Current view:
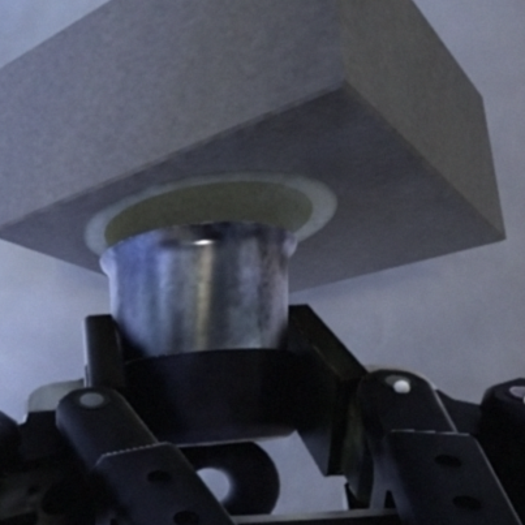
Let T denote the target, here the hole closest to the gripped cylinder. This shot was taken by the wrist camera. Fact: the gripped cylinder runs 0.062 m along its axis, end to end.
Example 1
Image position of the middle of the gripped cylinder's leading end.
(196, 253)

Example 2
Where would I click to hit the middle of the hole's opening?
(205, 226)

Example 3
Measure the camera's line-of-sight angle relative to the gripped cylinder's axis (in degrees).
72.8

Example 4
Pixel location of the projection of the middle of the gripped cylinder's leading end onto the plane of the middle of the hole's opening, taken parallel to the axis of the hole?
(195, 238)

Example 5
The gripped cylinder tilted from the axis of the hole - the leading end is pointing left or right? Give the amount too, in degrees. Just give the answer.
0.7 deg right

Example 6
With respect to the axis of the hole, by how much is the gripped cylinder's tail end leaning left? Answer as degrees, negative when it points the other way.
0.7

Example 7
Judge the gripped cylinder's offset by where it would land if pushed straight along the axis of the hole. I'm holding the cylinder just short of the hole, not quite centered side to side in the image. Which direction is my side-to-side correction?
Rightward.

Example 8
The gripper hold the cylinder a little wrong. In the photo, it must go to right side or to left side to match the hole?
Right side

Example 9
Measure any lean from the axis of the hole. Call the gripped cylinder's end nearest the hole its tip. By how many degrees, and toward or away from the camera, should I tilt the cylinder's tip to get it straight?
2.9 degrees, away from the camera.

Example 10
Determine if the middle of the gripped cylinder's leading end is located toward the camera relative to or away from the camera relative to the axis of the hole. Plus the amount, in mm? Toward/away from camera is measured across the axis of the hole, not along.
6.2 mm away
